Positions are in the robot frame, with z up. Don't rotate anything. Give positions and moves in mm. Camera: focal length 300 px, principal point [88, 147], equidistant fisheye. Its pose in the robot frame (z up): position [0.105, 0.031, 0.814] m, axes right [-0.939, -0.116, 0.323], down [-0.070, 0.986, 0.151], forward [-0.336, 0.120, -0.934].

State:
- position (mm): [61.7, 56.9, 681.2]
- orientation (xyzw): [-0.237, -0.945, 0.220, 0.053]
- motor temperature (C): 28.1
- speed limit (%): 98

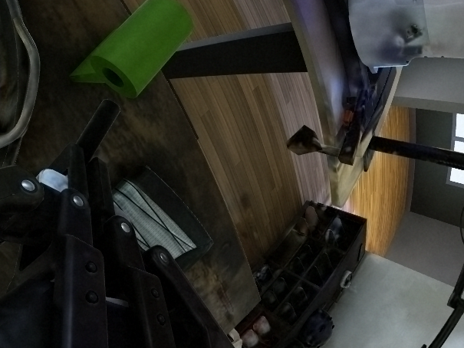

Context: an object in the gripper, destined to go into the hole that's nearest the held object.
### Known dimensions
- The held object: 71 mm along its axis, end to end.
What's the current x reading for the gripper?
61.7
